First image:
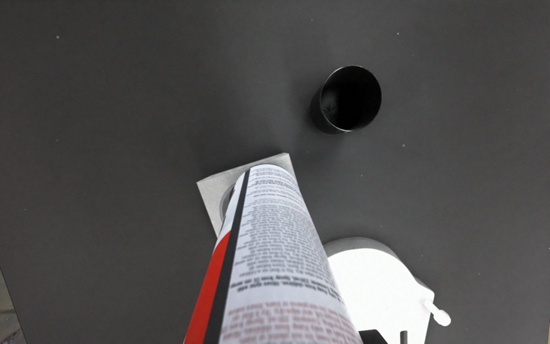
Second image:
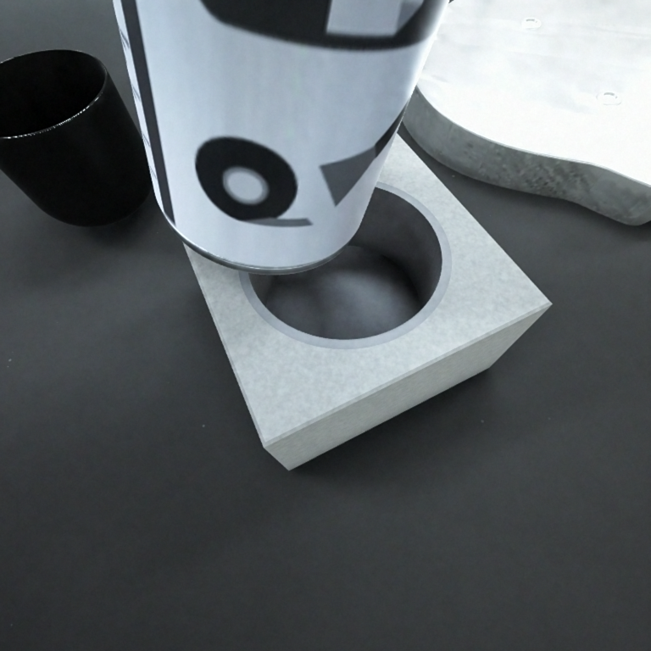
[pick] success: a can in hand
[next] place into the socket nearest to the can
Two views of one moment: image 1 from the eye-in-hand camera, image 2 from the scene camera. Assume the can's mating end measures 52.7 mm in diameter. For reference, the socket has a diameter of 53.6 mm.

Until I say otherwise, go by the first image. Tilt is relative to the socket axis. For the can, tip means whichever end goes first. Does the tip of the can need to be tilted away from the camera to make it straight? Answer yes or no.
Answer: yes
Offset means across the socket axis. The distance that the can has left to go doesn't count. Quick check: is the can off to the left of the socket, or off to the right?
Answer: It's off to the right.
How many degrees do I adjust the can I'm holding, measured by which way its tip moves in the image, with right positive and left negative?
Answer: 3°
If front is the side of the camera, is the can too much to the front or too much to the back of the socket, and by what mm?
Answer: Too much to the front, 21.0 mm.
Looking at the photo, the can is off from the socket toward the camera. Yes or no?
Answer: Yes
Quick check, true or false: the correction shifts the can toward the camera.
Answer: False
